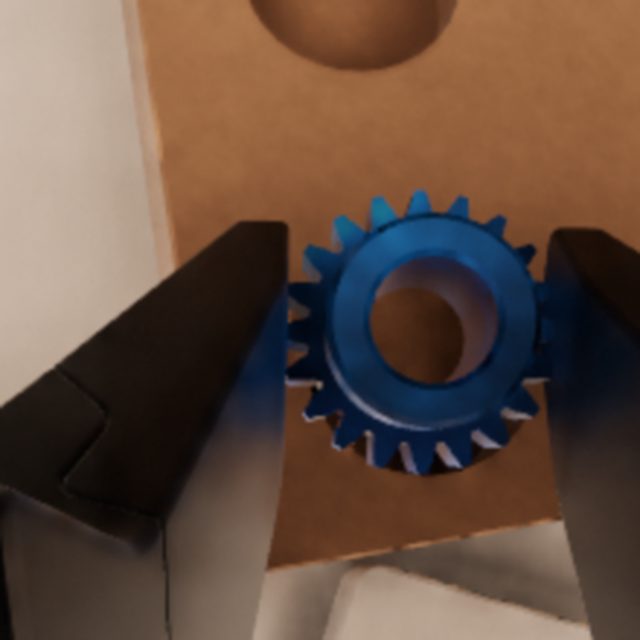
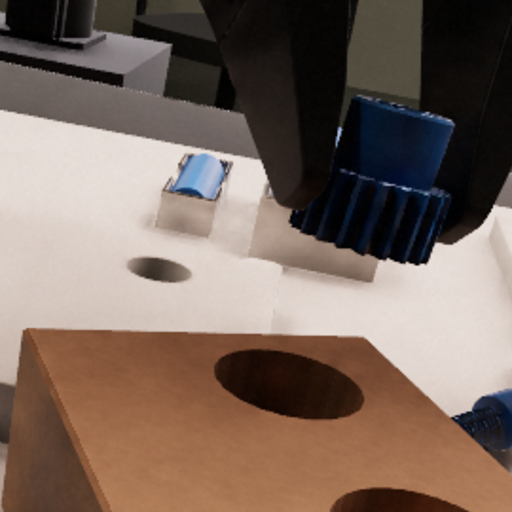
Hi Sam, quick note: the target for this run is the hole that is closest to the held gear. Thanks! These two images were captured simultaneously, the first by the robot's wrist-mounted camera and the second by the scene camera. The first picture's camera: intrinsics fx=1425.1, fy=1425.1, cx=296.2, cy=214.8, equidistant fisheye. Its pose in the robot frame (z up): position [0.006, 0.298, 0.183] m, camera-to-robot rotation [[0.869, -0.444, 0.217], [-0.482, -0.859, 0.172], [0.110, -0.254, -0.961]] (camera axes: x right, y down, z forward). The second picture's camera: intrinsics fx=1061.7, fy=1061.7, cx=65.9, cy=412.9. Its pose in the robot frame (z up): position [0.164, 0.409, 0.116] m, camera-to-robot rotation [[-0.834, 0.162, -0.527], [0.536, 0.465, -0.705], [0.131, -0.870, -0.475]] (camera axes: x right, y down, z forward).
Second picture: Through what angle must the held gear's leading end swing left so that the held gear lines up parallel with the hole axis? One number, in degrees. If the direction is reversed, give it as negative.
-4
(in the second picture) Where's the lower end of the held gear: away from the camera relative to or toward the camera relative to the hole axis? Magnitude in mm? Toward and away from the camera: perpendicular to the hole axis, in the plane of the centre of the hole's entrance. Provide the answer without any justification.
away, 5 mm
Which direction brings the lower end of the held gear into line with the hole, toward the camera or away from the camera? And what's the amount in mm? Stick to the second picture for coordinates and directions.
toward, 5 mm
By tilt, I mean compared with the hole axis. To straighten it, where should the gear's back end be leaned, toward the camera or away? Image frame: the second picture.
It should be leaned toward the camera.
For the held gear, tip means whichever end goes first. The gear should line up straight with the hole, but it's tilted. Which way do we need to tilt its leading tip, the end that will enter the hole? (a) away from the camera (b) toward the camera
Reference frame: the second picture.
a
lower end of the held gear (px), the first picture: [411, 340]
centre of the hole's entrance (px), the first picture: [425, 355]
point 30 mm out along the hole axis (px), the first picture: [497, 296]
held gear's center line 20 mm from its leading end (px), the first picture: [433, 319]
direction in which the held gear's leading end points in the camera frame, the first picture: [0.00, 0.16, 0.99]
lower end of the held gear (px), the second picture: [357, 241]
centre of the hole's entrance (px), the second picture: [288, 382]
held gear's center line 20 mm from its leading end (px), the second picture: [403, 111]
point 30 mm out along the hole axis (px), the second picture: [334, 204]
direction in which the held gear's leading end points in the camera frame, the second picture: [-0.23, 0.90, 0.37]
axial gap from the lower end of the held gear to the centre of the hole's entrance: 24 mm
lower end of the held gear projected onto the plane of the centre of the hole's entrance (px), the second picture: [320, 378]
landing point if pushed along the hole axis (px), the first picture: [366, 380]
